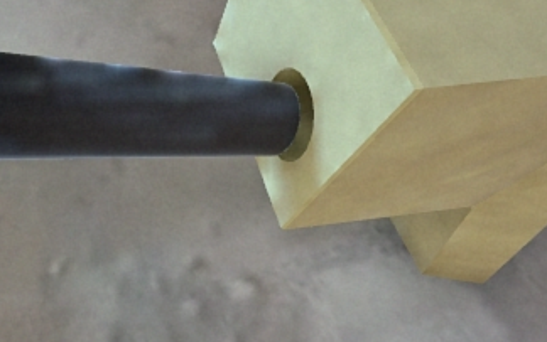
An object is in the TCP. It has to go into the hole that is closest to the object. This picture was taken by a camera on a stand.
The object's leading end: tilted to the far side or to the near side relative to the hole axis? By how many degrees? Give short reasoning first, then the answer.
If it were straight, the object would be seen about 62° from end-on
It's seen about 57° from end-on
Its back end leans 62 - 57 = 5° to the near side, so its leading end points to the far side
Answer: far side, 5°
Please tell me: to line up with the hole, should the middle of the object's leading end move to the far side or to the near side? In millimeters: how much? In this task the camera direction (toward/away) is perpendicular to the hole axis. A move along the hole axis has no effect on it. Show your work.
Leading end at (279, 120), hole at (286, 115)
Gap along the axis ≈ 1.5 mm
Pushed straight in, it lands at (288, 119)
Its miss has a component of 1.7 px to the near side
Scale that way ≈ 3.25 px/mm
Offset = 1.7 / 3.25 = 0.5 mm
Answer: far side, 0.5 mm
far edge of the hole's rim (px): (264, 118)
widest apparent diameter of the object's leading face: 75 px
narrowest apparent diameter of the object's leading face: 43 px
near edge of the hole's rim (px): (314, 112)
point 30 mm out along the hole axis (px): (106, 134)
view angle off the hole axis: 61°
